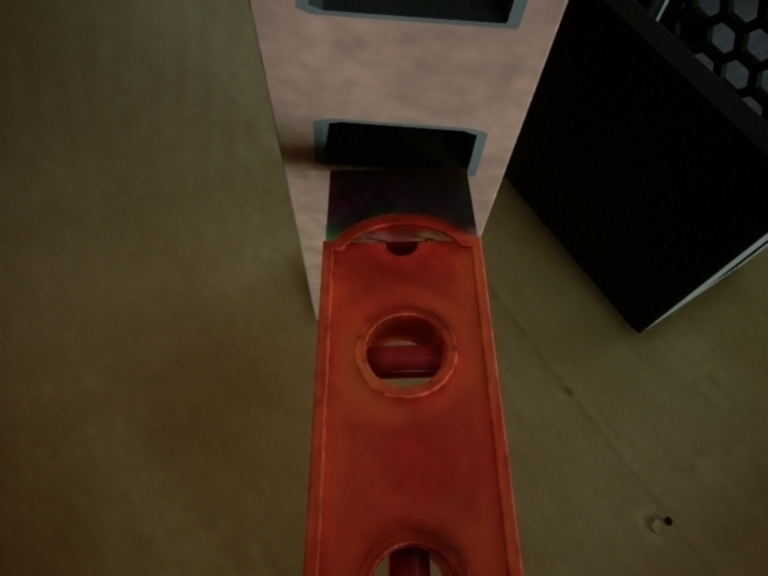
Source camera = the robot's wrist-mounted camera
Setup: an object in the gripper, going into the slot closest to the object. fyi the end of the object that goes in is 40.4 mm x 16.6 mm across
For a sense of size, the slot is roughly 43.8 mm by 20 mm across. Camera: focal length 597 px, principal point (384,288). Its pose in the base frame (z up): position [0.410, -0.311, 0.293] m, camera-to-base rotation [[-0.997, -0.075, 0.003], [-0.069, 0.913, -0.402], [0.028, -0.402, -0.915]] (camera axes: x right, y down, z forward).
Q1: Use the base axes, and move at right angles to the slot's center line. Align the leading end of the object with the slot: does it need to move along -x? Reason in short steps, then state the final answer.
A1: Move right ≈ -0.6 mm, along [-1.00, 0.00, 0.00]
Move to the far side ≈ -6.4 mm, along [0.00, 0.00, -1.00]
x: -0.6 × -1.0 + -6.4 × 0.0 = 0.6 mm
Final answer: no

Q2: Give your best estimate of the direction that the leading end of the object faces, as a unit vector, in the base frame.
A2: [0.08, -0.98, -0.17]

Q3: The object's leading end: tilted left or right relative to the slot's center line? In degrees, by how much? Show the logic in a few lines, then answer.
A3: Leading end at (397,175)
50 mm back along its center line: (402,320)
If it were straight, that would be at (386,333)
The difference has a component of 15.2 px right
At about 3.87 px/mm, that's 15.2 / 3.87 = 3.9 mm
Its rear end leans asin(3.9 / 50) = 4° that way, so its leading end points left
Final answer: 4° left

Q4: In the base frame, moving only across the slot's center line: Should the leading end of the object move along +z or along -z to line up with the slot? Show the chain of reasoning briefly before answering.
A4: Move right ≈ -0.6 mm, along [-1.00, 0.00, 0.00]
Move to the far side ≈ -6.4 mm, along [0.00, 0.00, -1.00]
z: -0.6 × 0.0 + -6.4 × -1.0 = 6.4 mm
Final answer: +z

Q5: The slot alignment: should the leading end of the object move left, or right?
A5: left

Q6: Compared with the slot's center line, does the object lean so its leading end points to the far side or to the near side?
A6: far side

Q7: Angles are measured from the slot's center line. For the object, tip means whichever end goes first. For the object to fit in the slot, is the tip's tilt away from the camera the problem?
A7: Yes

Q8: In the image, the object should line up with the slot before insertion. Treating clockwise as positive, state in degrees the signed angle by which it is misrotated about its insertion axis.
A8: -2°

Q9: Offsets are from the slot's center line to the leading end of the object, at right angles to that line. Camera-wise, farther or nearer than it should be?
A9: Farther

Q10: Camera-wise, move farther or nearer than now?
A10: Nearer

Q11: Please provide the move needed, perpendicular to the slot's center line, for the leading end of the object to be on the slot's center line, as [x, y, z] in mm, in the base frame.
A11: [0.7, 0.0, 6.4]

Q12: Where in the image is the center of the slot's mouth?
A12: (397,148)

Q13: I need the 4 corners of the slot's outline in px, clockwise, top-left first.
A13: (320,120), (478,132), (466,173), (324,163)

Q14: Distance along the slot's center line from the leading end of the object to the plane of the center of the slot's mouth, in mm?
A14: 4.8 mm

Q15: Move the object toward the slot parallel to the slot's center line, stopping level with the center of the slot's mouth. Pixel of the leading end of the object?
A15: (398,161)
